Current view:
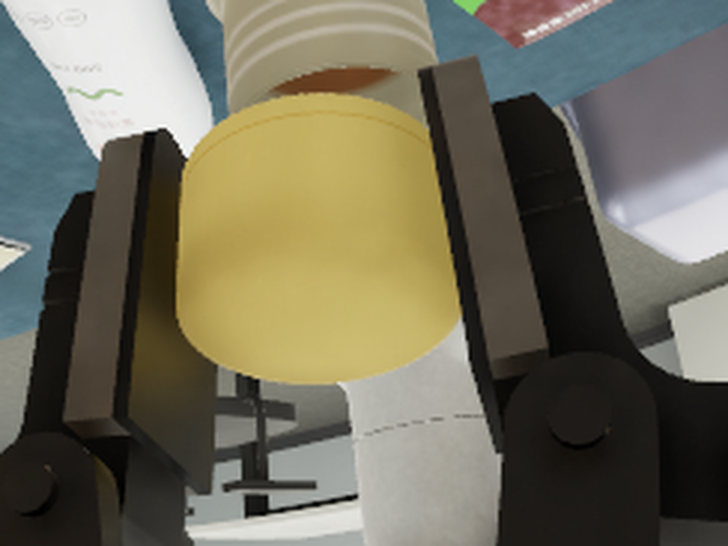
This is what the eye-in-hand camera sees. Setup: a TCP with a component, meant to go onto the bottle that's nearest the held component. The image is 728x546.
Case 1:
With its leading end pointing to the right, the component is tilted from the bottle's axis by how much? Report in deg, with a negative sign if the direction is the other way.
+2.7

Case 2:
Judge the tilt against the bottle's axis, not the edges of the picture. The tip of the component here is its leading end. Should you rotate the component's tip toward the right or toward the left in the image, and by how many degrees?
Toward the left, 2.7°

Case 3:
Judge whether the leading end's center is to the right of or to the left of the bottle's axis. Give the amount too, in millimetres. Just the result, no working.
3.7 mm left

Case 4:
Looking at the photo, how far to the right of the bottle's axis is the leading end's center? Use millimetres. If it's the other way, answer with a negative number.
-3.7

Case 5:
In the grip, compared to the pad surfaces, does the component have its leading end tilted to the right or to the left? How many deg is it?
0.0 degrees

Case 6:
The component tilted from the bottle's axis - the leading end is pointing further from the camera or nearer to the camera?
further

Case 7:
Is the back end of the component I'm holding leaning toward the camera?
Yes.
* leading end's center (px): (315, 185)
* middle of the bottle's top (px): (338, 120)
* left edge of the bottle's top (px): (230, 135)
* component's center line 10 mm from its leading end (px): (318, 255)
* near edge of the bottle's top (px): (332, 62)
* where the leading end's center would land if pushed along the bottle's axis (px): (308, 129)
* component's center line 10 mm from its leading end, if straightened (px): (324, 265)
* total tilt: 14.4 degrees
